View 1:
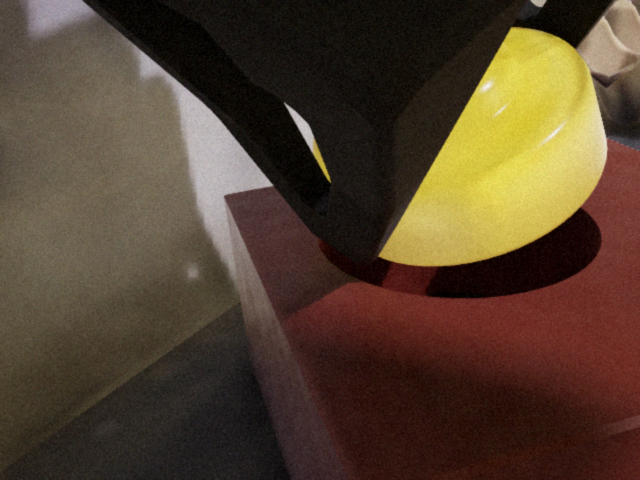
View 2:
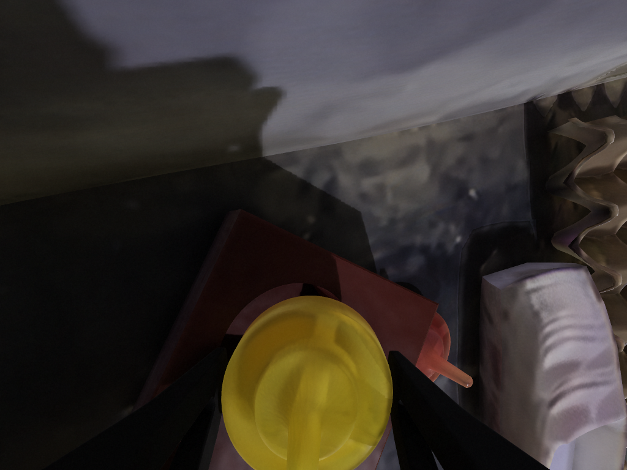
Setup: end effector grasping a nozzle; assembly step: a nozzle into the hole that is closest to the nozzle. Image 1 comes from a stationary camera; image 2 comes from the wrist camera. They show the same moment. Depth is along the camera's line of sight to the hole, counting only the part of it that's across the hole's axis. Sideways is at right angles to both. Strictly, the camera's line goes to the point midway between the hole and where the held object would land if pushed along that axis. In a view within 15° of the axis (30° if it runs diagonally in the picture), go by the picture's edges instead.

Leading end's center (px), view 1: [462, 169]
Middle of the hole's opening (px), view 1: [453, 226]
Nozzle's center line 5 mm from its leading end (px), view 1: [455, 149]
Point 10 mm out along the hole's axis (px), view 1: [452, 181]
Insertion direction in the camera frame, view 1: [0.09, 0.90, 0.42]
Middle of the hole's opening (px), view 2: [291, 357]
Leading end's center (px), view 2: [308, 373]
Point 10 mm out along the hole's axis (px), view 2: [300, 369]
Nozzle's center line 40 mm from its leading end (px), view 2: [303, 460]
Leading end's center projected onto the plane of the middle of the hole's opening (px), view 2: [297, 358]
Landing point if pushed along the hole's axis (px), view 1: [462, 223]
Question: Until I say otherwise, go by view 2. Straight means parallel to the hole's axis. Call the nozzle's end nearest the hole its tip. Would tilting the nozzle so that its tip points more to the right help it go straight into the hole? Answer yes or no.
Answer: no
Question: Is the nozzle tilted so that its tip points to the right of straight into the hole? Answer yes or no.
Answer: yes
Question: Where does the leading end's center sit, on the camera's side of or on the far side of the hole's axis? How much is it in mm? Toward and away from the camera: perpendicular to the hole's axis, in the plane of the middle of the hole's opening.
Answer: Far side, 1.8 mm
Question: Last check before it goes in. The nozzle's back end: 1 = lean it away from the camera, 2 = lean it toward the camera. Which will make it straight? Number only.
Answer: 1
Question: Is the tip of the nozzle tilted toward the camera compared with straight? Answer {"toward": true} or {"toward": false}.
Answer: {"toward": false}
